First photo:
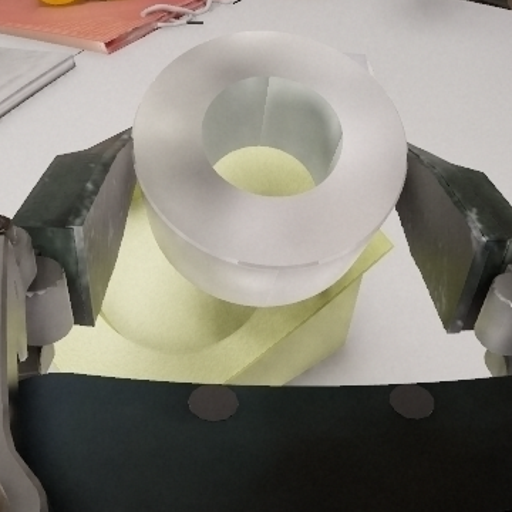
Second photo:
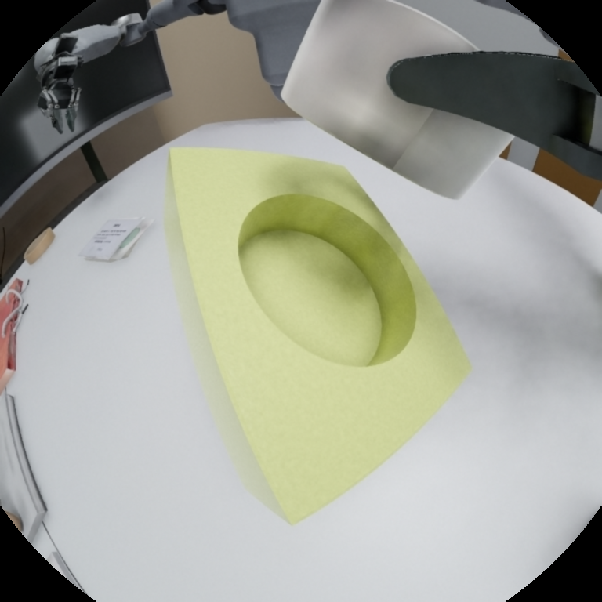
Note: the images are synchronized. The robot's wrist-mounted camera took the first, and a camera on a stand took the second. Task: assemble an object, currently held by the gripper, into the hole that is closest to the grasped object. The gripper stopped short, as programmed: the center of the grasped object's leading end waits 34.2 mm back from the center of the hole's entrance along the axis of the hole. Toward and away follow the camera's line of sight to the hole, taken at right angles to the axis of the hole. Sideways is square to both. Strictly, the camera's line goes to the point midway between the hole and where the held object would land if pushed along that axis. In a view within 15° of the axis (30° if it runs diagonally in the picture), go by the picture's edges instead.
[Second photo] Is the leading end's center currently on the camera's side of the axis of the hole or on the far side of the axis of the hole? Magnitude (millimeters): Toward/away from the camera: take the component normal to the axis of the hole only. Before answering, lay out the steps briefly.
The second photo: leading end at (379, 133), hole at (341, 263)
The first photo: leading end at (260, 195), hole at (175, 255)
Let g be the gap along the axis, d the offset away from the second photo's camera, and s the offset to the right in the second photo
s ≈ -15.5 mm
In the second photo it looks 39.0 mm out along the axis: 0.79 g + 0.61 d + 0.08 s = 39.0
In the first photo it looks 26.6 mm across the axis (right is positive): 0.85 d - 0.53 s = 26.6
Solving: g = 34.2 mm, d = 21.6 mm
=> Far side, 21.6 mm
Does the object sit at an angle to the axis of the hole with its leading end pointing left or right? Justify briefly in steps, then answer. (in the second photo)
Leading end at (379, 133)
30 mm back along its center line: (427, 56)
If it were straight, that would be at (433, 60)
The difference has a component of 7.9 px left
At about 3.66 px/mm, that's 7.9 / 3.66 = 2.2 mm
Its back end leans asin(2.2 / 30) = 4° that way, so its leading end points right
=> Right
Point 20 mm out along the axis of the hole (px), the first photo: (170, 238)
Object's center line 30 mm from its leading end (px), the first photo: (271, 138)
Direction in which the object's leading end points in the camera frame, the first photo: [-0.03, 0.47, 0.88]
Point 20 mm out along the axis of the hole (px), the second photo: (381, 219)
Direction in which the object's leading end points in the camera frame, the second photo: [-0.34, 0.50, 0.79]
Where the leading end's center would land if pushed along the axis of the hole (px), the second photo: (326, 207)
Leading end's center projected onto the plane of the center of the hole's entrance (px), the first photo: (251, 232)
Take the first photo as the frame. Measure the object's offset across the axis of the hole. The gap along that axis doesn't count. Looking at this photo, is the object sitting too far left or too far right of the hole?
It's sitting too far right.
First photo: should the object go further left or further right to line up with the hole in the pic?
further left
